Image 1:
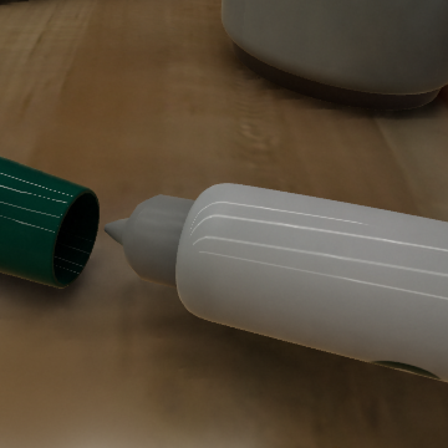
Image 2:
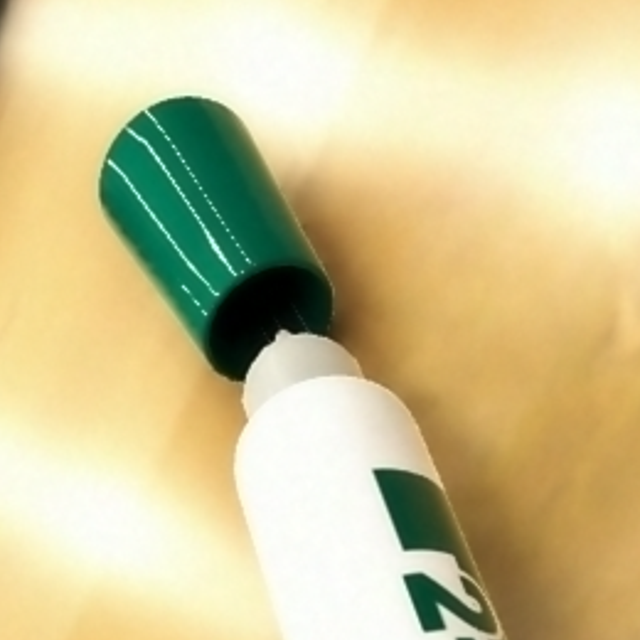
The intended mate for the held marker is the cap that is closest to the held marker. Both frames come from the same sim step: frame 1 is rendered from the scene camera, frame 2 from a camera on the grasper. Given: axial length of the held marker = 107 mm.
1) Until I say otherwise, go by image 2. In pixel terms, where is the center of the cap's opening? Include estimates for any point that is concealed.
(270,325)
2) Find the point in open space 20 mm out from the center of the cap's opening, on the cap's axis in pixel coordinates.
(362,470)
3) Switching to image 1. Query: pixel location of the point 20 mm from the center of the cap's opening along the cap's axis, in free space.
(209,279)
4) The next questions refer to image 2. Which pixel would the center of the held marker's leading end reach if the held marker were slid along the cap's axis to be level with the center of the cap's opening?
(263,305)
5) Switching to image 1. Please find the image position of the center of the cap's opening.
(77,238)
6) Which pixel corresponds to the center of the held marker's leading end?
(106,227)
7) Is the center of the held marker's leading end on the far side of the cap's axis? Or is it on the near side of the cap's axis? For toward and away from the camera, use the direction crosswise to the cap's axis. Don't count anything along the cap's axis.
near side
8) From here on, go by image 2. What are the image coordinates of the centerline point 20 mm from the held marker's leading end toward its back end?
(337,484)
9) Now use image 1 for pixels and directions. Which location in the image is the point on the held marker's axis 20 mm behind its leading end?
(238,255)
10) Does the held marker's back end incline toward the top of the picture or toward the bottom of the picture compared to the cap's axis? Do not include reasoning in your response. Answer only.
up
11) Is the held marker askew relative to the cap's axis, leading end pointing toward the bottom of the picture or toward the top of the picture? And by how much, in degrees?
down, 4 degrees
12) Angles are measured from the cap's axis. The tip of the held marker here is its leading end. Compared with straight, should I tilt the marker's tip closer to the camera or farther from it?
Closer to the camera.
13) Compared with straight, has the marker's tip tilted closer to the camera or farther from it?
Farther from the camera.
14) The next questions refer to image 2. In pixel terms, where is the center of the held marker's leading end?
(282,334)
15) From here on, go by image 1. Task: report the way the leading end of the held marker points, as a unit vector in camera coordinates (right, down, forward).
[-0.85, -0.20, 0.49]
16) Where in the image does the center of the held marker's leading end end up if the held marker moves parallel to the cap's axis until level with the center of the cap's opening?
(80,220)
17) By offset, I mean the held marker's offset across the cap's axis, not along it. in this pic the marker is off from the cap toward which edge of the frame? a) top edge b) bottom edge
a
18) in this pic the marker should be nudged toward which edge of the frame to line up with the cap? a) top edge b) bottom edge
b
